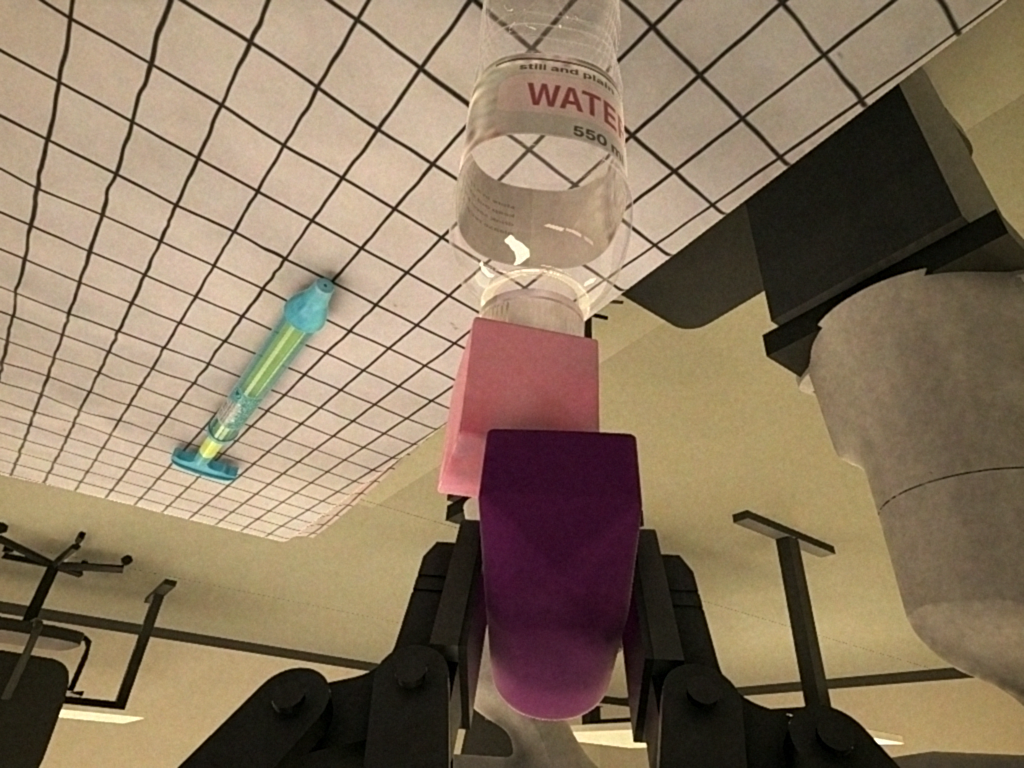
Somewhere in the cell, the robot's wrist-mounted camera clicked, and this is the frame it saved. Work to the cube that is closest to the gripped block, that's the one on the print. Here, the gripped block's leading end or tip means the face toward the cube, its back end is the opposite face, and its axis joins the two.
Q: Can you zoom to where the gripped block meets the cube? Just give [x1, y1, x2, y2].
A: [340, 298, 810, 768]
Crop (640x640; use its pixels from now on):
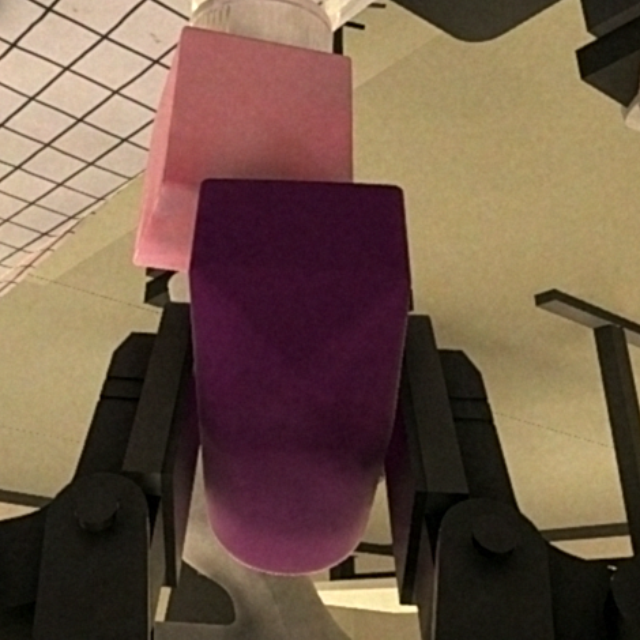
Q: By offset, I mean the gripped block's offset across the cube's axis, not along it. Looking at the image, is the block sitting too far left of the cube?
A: No
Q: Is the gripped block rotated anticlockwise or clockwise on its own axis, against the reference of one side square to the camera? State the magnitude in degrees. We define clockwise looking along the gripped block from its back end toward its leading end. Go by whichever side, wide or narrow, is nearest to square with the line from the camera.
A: clockwise, 0.9 deg
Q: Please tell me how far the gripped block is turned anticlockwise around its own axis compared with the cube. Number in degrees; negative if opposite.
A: 15.3
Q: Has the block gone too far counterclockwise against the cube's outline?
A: Yes
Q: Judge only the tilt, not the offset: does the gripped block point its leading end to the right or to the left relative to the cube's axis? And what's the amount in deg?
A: right, 1.1 deg
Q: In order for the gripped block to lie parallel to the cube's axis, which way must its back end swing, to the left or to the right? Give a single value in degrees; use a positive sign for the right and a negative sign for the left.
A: 1.1
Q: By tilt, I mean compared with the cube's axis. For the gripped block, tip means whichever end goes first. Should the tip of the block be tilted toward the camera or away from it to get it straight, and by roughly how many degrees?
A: Toward the camera, 12.6°
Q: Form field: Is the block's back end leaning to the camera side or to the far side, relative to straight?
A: The back end leans 12.6° to the camera side.
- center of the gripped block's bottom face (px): (294, 295)
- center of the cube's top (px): (235, 242)
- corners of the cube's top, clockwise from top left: (160, 184), (356, 215), (295, 290), (130, 266)
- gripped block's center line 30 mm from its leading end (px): (289, 462)
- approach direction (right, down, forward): [0.06, -0.84, 0.54]
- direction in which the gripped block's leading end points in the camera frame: [0.08, -0.70, 0.71]
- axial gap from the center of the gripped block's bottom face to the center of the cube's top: 9.6 mm
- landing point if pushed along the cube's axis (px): (295, 246)
